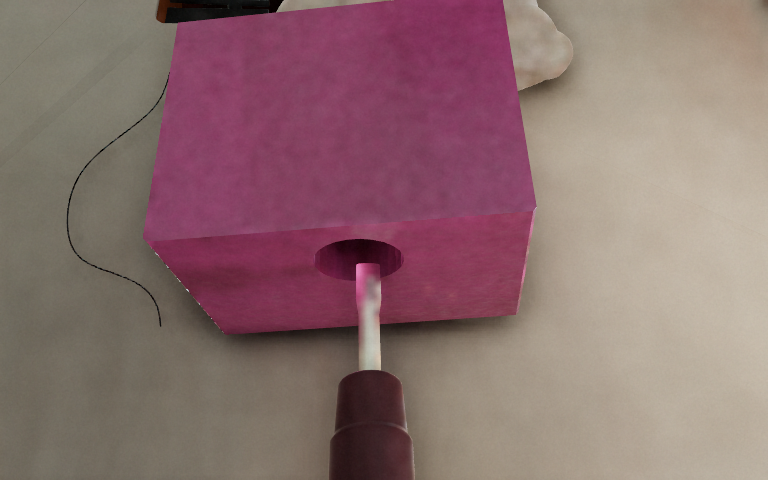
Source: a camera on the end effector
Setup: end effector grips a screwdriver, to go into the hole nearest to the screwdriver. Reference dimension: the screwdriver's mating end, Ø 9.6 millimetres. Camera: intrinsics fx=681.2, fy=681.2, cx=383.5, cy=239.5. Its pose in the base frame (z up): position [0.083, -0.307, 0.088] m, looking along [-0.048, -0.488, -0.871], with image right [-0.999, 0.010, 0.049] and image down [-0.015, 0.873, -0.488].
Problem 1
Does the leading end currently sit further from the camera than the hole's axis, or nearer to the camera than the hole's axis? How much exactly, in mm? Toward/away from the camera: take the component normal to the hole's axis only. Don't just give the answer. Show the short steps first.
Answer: Leading end at (368, 264), hole at (358, 261)
Gap along the axis ≈ 0.5 mm
Pushed straight in, it lands at (367, 261)
Its miss has a component of 0.7 px further from the camera
Scale that way ≈ 2.81 px/mm
Offset = 0.7 / 2.81 = 0.2 mm
Final answer: 0.2 mm further

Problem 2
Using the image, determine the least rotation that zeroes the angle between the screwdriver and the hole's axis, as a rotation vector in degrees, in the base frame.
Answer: [-12, 0, 1]

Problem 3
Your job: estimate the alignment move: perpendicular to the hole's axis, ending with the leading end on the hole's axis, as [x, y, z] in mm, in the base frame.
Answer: [1.5, 0.0, 0.2]

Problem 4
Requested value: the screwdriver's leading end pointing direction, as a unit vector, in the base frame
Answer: [0.01, -0.98, -0.21]

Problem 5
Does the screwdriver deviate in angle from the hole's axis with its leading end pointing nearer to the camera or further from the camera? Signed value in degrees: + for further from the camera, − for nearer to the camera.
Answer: 12

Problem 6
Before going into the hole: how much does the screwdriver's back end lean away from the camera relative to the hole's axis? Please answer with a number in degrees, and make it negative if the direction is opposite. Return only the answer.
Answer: -12
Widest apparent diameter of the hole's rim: 91 px
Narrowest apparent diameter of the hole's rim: 42 px
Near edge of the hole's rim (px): (357, 238)
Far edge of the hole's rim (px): (359, 280)
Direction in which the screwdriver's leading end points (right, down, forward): [-0.03, -0.75, 0.66]
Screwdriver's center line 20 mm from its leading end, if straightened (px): (370, 384)
